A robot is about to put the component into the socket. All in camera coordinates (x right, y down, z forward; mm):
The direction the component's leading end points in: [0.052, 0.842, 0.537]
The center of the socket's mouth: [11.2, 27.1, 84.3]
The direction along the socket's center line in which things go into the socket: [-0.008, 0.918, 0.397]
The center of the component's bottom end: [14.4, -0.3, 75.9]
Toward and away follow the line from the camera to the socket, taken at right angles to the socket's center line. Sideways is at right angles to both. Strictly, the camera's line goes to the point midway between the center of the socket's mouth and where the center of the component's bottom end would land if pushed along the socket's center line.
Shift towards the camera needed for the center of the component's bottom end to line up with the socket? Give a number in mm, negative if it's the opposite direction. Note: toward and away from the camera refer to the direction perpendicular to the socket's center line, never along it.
+3.6
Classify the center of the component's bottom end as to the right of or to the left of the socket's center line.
Right
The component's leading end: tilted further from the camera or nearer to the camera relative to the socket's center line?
Further
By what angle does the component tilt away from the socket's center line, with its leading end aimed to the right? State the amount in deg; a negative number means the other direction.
+2
